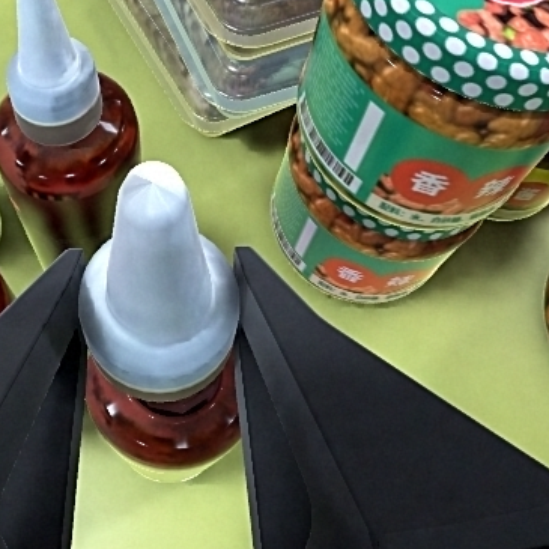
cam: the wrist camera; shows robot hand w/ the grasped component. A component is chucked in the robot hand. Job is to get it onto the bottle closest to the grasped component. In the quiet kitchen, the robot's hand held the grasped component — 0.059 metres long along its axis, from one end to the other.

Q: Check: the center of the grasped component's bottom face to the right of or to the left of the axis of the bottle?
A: left
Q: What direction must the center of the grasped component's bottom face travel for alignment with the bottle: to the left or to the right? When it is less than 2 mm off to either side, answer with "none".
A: right
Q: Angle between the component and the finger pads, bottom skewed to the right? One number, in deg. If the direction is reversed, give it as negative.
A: 0
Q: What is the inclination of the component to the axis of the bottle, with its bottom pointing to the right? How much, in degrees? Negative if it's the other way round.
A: 0
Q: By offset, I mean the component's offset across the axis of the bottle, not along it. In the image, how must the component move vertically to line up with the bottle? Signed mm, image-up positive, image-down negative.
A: +1.7 mm
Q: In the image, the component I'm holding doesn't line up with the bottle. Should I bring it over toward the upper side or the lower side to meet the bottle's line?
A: upper
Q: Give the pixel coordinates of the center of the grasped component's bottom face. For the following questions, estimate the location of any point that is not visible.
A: (160,331)
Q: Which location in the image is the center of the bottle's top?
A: (175,355)
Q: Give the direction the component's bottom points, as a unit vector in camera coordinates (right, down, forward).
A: [0.00, 0.49, 0.87]
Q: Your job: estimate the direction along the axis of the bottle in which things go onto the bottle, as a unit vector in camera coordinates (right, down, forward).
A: [0.00, 0.48, 0.88]
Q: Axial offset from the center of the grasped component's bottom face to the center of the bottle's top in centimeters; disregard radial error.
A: Unclear from nearly end-on: roughly 2.40 to 4.00 cm. A side view would settle it.
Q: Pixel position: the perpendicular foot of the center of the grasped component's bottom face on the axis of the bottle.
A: (177,323)
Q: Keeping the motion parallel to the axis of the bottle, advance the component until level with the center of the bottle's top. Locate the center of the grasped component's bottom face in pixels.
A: (161,362)
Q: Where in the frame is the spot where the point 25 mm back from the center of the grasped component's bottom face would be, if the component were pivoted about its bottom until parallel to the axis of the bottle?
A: (159,289)
